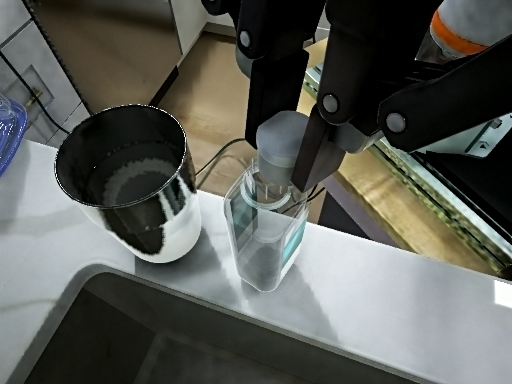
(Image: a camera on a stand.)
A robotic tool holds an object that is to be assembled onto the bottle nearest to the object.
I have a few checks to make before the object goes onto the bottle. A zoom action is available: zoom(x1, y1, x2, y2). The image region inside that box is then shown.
zoom(200, 80, 350, 230)
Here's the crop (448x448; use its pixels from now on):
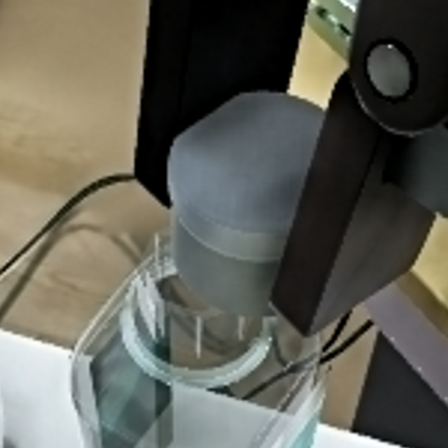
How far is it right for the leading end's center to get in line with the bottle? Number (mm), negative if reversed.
-7.8
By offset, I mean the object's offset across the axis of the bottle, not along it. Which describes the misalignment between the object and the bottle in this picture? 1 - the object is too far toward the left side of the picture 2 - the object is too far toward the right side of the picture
2
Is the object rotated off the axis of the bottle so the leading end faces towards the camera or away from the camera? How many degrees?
Away, 1°
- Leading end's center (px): (255, 248)
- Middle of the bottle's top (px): (198, 266)
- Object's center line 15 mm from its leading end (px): (260, 178)
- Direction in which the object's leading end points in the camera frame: [0.03, 0.51, 0.86]
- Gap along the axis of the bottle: 6.2 mm
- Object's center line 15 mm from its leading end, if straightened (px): (261, 177)
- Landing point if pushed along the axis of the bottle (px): (252, 273)
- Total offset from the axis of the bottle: 7.8 mm
